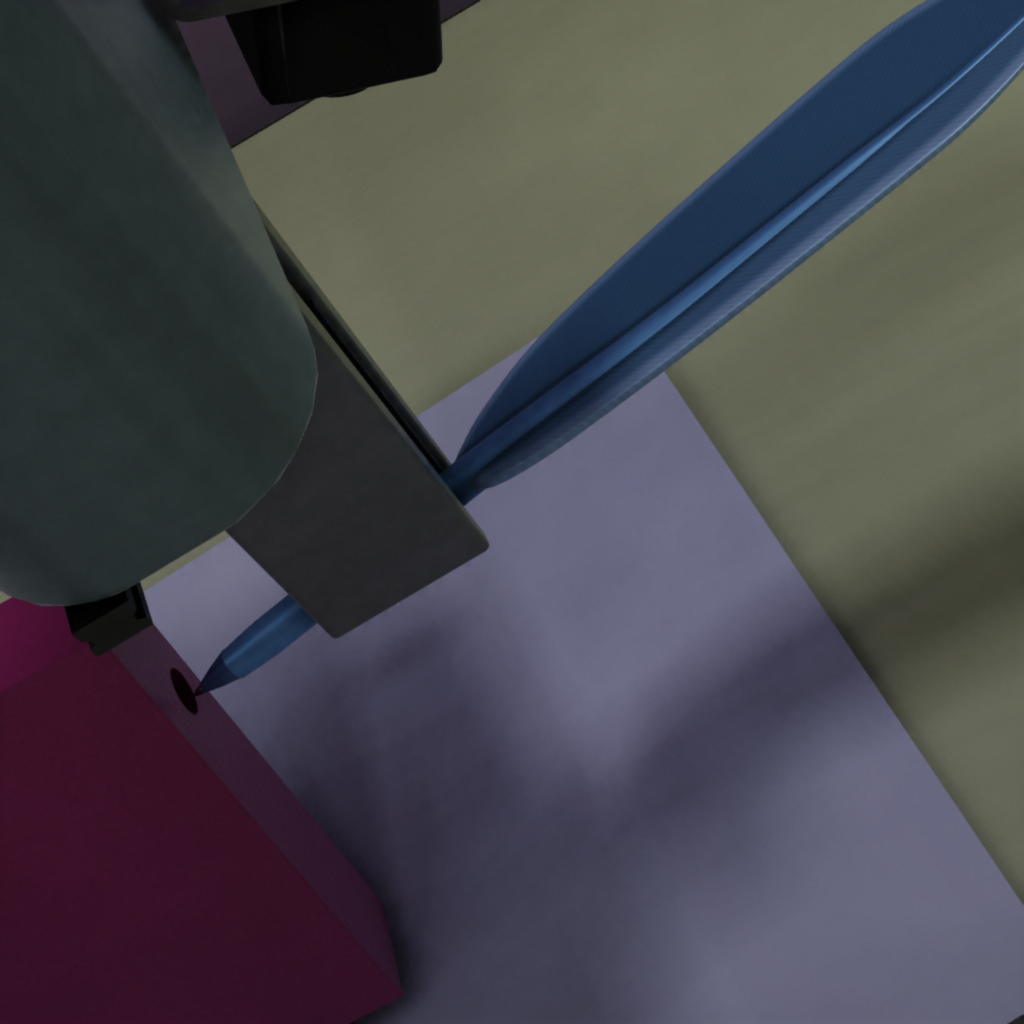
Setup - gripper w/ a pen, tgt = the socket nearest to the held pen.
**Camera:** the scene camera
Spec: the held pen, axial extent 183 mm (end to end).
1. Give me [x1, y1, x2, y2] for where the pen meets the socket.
[130, 570, 360, 800]
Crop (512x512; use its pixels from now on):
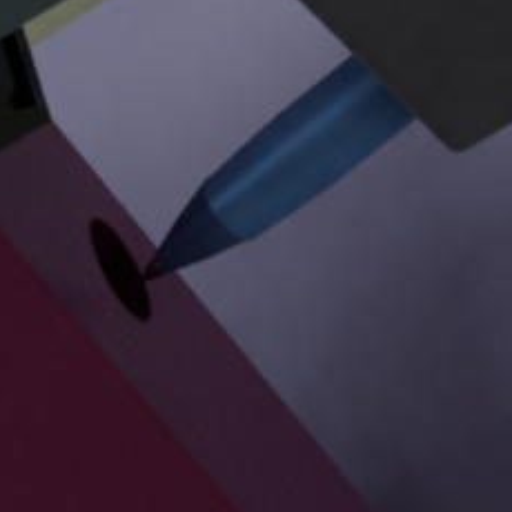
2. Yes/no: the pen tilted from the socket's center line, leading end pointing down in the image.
Yes
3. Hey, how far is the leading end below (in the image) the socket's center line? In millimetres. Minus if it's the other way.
1.5
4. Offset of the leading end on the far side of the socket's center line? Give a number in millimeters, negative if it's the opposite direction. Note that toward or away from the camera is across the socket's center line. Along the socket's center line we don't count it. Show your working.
Leading end at (143, 279), socket at (120, 269)
Gap along the axis ≈ 2.6 mm
Pushed straight in, it lands at (114, 294)
Its miss has a component of 17.4 px towards the camera
Scale that way ≈ 3.81 px/mm
Offset = 17.4 / 3.81 = 4.6 mm
So: -4.6
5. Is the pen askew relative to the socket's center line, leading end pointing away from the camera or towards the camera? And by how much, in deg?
Away, 7 deg
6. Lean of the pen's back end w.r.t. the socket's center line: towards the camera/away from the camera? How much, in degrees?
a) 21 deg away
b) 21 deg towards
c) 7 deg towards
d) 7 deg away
c
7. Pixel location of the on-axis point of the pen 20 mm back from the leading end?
(336, 121)
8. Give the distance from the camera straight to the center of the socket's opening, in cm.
36.6 cm
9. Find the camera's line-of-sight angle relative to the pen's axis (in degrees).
67 deg
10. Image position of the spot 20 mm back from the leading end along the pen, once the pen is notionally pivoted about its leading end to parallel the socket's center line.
(371, 157)
